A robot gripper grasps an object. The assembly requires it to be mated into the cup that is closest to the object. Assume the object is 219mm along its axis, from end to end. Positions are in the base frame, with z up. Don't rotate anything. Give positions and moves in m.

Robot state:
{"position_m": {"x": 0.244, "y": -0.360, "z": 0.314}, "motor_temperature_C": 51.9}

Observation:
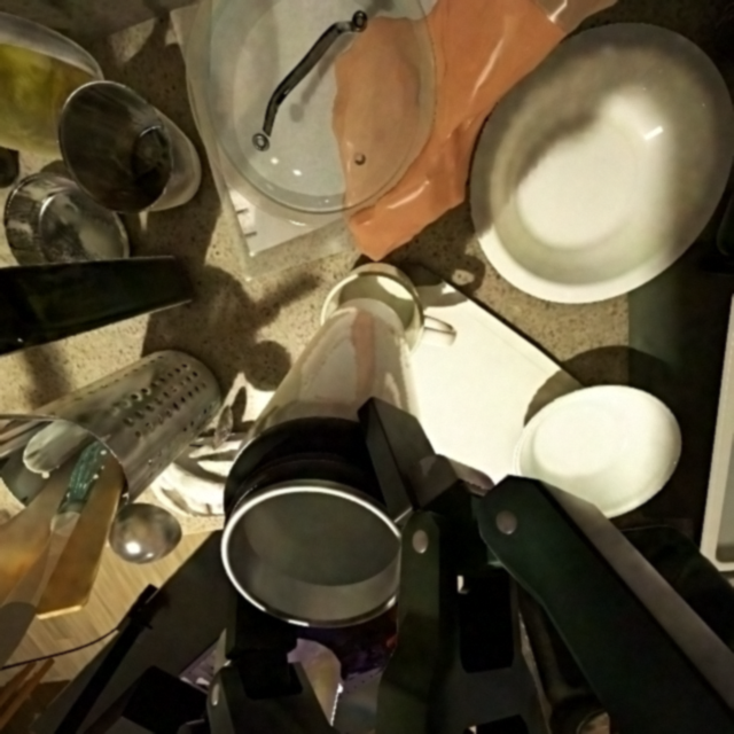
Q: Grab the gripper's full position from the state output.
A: {"x": 0.244, "y": -0.360, "z": 0.314}
